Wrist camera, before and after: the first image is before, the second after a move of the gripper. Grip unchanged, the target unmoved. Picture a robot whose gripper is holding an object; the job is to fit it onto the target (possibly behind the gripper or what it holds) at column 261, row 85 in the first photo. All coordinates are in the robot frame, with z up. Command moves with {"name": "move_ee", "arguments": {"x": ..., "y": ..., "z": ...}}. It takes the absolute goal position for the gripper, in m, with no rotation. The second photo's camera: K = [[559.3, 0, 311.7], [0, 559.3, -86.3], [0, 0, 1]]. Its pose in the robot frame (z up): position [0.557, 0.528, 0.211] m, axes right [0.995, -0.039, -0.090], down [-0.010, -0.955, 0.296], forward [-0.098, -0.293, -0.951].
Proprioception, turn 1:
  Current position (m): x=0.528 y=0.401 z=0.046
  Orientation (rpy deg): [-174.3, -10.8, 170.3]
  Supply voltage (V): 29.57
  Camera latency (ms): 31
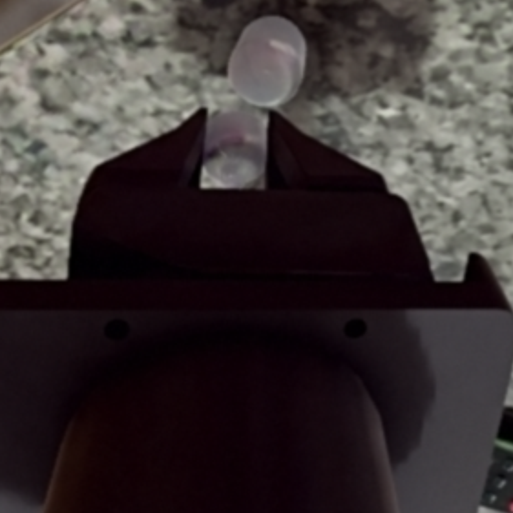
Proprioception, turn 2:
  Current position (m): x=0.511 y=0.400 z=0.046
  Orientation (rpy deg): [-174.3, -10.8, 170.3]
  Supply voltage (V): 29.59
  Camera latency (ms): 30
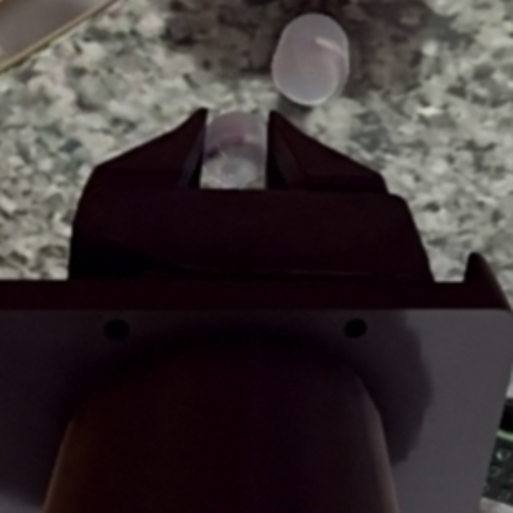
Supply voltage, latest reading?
29.59 V
